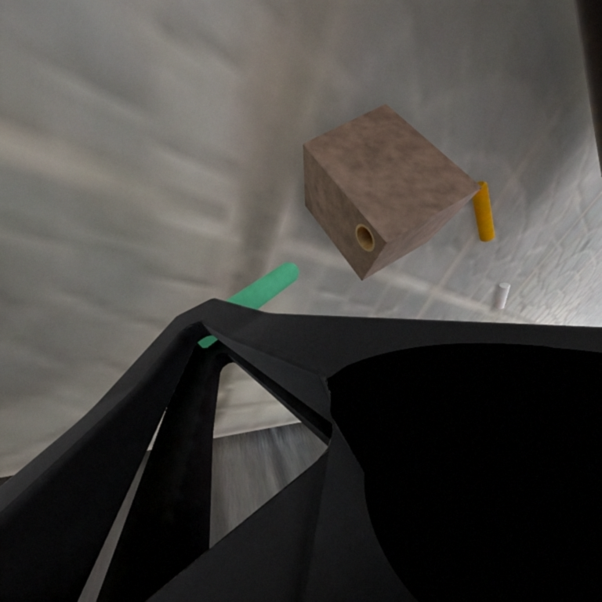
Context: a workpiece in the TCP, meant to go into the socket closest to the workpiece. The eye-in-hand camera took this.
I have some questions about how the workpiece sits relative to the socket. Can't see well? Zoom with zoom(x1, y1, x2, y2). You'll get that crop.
zoom(230, 180, 450, 400)
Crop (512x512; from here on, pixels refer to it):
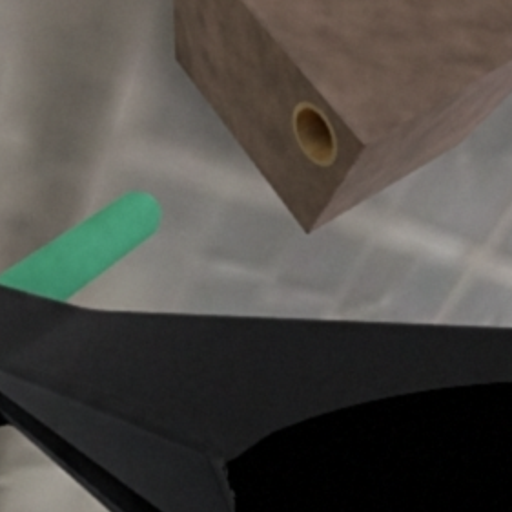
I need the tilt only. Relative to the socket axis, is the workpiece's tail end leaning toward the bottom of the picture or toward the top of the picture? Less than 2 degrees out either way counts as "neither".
down
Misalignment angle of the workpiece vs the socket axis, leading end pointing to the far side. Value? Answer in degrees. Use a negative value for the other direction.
19
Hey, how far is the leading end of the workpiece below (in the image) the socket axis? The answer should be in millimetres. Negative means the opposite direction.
-3.1
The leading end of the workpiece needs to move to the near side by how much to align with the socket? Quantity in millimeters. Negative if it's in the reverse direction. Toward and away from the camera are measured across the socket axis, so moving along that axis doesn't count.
5.0
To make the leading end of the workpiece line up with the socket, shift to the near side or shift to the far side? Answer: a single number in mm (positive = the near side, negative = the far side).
5.0
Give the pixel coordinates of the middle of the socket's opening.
(313, 134)
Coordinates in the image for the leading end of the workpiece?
(151, 206)
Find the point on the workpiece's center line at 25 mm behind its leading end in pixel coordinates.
(36, 286)
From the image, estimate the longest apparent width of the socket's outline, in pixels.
57 px
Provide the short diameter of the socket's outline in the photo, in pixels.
31 px
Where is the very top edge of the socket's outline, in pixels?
(301, 109)
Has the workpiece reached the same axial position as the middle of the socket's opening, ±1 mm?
no
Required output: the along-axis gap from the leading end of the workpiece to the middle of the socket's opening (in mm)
30.8 mm
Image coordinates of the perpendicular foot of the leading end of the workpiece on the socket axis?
(164, 219)
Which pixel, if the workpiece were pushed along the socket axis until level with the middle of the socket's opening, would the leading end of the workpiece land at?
(293, 126)
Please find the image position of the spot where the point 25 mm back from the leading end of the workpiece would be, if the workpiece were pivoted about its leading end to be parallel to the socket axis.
(27, 275)
